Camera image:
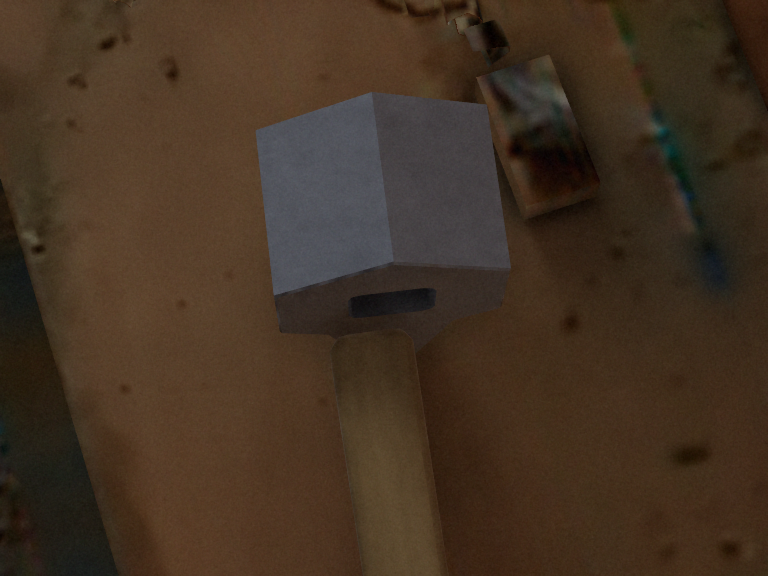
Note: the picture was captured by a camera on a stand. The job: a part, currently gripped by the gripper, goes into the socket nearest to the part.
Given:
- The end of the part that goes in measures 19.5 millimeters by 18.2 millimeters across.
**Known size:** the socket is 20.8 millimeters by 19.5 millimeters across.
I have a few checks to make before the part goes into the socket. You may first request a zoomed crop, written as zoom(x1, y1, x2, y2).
zoom(80, 106, 550, 576)
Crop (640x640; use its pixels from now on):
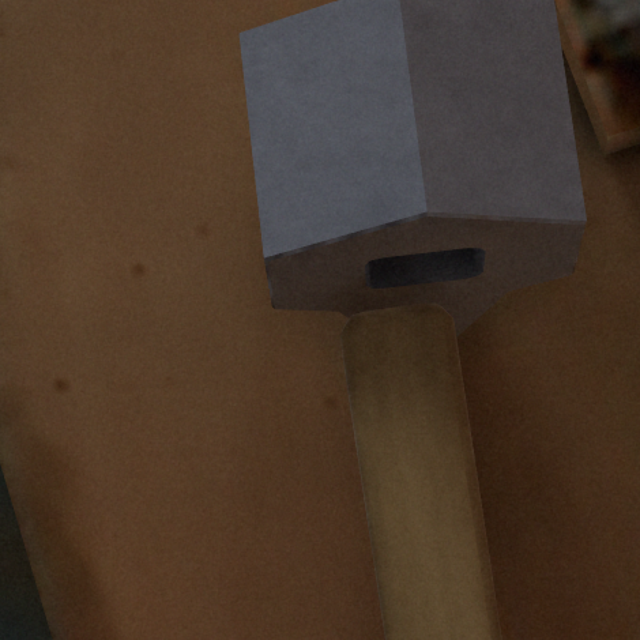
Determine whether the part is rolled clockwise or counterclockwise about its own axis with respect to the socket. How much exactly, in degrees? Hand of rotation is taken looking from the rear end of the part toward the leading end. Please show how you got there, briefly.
Across its leading end, its midline runs from [343, 330] to [446, 316]
Matched to the socket, that would run from [343, 330] to [446, 316]
So it's rolled about 0°
=> 0°
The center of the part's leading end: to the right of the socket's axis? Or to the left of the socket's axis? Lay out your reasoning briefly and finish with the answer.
Leading end at [395, 323], socket at [425, 268]
Gap along the axis ≈ 8.9 mm
Pushed straight in, it lands at [389, 273]
Its miss has a component of 36.3 px left
Scale that way ≈ 5.79 px/mm
Offset = 36.3 / 5.79 = 6.3 mm
=> Left
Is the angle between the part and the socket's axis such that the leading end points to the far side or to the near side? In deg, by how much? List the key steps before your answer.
If it were straight, the part would be seen about 75° from end-on
It's seen about 69° from end-on
Its rear end leans 75 - 69 = 6° to the near side, so its leading end points to the far side
=> 6° to the far side
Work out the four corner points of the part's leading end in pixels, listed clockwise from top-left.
[342, 312], [446, 298], [446, 333], [345, 347]
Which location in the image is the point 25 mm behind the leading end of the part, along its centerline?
[416, 460]
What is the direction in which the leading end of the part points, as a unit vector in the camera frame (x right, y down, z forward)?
[-0.14, -0.91, 0.39]
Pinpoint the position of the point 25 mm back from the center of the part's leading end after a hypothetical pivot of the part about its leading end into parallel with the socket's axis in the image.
[412, 465]
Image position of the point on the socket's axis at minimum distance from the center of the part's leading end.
[431, 318]
